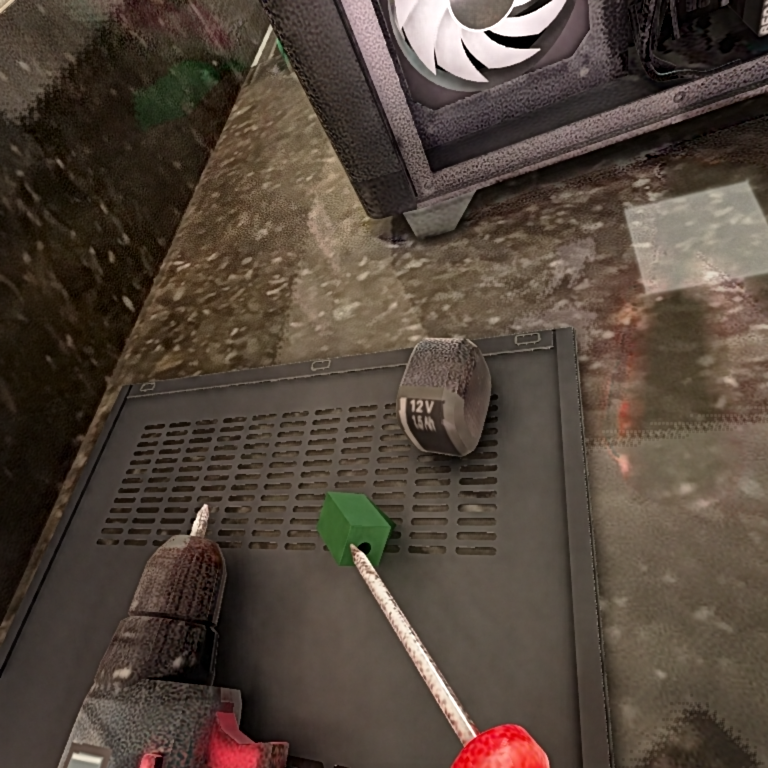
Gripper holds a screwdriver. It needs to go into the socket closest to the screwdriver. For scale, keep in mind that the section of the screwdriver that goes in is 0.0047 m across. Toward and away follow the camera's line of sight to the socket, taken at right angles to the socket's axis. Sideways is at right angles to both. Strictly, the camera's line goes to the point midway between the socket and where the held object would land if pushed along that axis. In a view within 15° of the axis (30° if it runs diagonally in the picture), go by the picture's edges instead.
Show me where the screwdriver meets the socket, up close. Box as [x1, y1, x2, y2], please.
[280, 500, 380, 600]
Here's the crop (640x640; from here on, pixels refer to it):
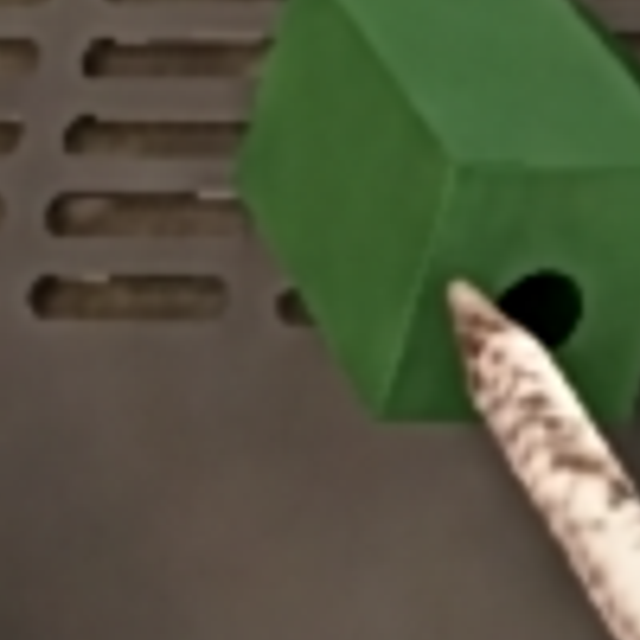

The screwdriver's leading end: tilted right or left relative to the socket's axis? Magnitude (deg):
Right, 1.4°

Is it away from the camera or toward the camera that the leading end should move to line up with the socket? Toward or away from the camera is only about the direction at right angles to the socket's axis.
Away

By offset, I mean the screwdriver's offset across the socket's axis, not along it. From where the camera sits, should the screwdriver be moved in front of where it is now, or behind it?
behind

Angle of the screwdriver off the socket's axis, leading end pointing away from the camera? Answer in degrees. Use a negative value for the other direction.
3.1
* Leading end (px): (456, 290)
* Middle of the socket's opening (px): (535, 316)
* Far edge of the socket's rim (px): (557, 348)
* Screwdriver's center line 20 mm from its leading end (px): (579, 491)
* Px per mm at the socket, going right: 16.4
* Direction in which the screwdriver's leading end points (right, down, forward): [-0.39, -0.27, 0.88]
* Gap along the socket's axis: 0.0042 m
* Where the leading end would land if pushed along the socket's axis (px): (431, 251)
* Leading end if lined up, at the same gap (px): (562, 355)
